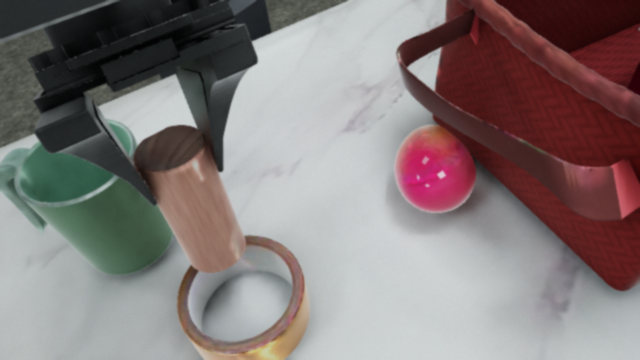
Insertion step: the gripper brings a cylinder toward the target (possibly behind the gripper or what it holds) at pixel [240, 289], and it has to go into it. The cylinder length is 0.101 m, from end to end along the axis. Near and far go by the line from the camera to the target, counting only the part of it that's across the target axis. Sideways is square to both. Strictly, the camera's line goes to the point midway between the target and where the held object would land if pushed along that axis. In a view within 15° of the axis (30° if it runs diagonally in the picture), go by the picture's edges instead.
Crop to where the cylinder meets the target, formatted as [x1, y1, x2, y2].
[100, 70, 390, 360]
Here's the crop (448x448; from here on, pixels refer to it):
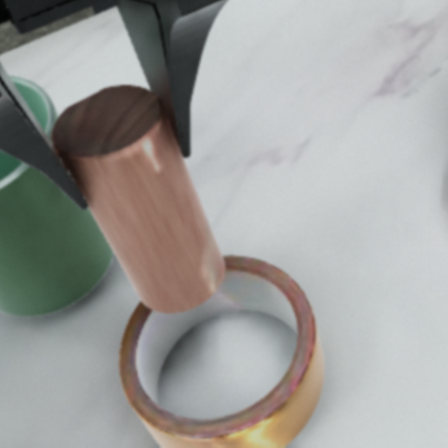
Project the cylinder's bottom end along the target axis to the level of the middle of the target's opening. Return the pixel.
(189,293)
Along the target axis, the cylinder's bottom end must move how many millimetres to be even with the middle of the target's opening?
15.6 mm
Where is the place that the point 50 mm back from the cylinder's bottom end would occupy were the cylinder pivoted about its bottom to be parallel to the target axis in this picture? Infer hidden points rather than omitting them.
(150,212)
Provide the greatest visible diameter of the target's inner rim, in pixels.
170 px
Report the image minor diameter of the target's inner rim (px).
140 px
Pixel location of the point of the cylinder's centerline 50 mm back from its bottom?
(149,206)
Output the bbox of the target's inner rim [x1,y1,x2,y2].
[135, 270, 297, 419]
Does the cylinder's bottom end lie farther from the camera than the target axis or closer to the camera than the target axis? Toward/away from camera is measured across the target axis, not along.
Farther
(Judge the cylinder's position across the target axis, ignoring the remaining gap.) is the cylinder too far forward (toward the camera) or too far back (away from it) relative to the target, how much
too far back, 30.6 mm
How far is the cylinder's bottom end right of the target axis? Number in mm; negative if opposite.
-2.2
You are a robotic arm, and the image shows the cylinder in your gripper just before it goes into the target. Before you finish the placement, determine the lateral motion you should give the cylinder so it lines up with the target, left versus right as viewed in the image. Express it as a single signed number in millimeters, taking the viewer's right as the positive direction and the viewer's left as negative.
+2.2 mm
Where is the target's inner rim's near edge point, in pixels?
(249,407)
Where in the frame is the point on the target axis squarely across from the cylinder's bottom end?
(208,322)
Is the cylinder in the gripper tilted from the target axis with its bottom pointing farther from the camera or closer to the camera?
Closer
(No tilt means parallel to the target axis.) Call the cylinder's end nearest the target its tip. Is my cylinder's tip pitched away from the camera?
No.
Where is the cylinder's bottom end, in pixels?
(181,276)
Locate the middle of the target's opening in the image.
(216,339)
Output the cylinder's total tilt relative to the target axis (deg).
4 deg
